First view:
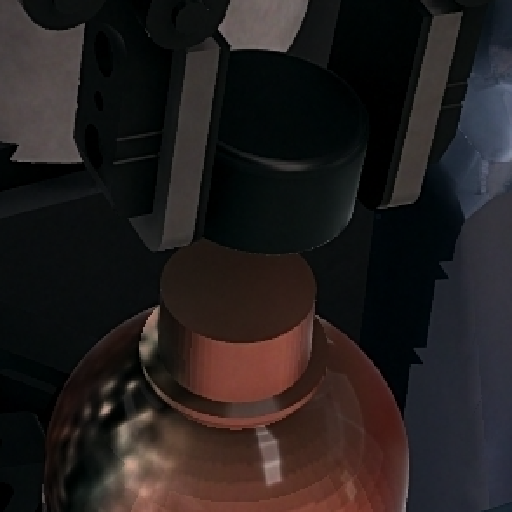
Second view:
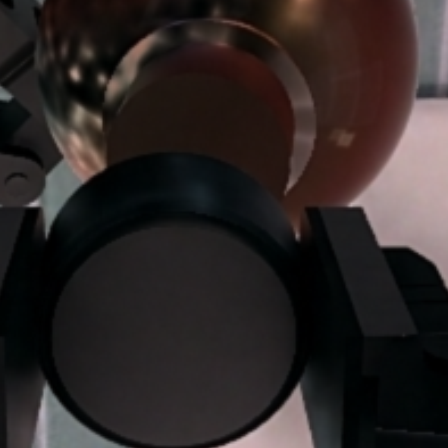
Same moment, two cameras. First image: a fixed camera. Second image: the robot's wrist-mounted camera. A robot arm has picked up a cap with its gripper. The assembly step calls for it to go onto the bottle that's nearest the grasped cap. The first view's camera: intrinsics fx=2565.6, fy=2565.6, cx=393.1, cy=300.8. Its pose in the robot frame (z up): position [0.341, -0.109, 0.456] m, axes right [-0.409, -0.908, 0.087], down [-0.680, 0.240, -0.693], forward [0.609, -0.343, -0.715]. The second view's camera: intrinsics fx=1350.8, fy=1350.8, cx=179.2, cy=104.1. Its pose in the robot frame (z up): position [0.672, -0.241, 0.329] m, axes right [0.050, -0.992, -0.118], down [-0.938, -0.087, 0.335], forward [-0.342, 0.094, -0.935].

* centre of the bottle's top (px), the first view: [238, 286]
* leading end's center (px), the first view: [254, 189]
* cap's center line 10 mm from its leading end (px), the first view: [265, 138]
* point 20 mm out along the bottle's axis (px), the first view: [244, 195]
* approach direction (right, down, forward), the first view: [-0.09, 0.69, 0.72]
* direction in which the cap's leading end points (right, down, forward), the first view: [-0.20, 0.74, 0.64]
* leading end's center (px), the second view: [171, 272]
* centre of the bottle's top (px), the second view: [197, 161]
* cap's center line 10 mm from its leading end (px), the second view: [172, 311]
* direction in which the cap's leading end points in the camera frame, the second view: [-0.02, -0.31, 0.95]
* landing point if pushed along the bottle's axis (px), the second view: [194, 189]
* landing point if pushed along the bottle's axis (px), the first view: [246, 303]

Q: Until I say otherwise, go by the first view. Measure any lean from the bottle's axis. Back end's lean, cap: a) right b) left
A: a

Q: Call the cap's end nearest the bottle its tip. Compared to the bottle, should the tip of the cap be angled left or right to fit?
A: Right.

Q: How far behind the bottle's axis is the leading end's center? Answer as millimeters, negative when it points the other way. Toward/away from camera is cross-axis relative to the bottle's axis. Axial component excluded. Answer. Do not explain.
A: -3.8

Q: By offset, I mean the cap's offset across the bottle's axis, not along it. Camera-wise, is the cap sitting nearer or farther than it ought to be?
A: nearer

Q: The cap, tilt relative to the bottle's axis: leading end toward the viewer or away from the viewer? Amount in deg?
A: 5° toward

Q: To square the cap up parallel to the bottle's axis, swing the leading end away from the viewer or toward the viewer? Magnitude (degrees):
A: 5° away
